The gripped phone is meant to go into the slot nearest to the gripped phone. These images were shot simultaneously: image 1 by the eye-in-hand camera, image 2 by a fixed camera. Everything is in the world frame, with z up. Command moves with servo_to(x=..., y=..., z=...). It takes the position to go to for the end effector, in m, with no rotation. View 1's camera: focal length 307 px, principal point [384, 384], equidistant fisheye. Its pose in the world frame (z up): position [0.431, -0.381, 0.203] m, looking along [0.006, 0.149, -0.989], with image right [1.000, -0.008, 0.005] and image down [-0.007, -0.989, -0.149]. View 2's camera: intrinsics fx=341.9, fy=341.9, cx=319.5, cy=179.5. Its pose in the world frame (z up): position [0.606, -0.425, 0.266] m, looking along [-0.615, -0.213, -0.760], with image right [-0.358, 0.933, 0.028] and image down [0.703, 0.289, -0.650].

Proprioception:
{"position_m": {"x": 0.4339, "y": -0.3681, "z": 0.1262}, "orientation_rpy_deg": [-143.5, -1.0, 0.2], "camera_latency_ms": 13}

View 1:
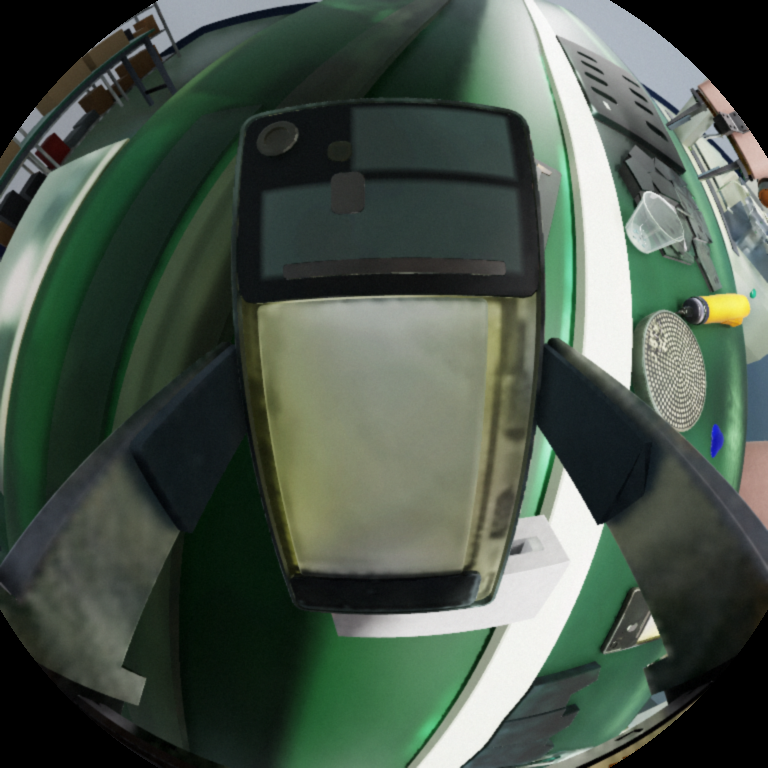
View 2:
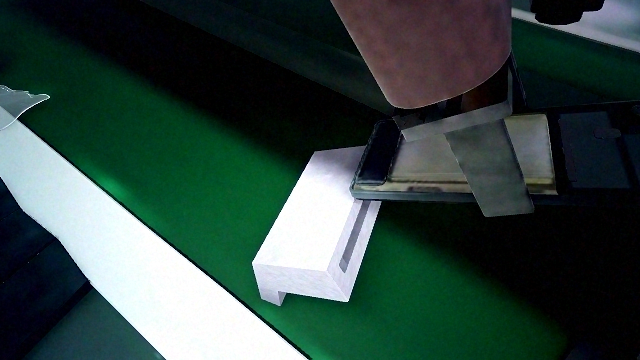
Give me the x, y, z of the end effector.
{"x": 0.4339, "y": -0.3681, "z": 0.1262}
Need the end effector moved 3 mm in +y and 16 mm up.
servo_to(x=0.4339, y=-0.3651, z=0.1422)
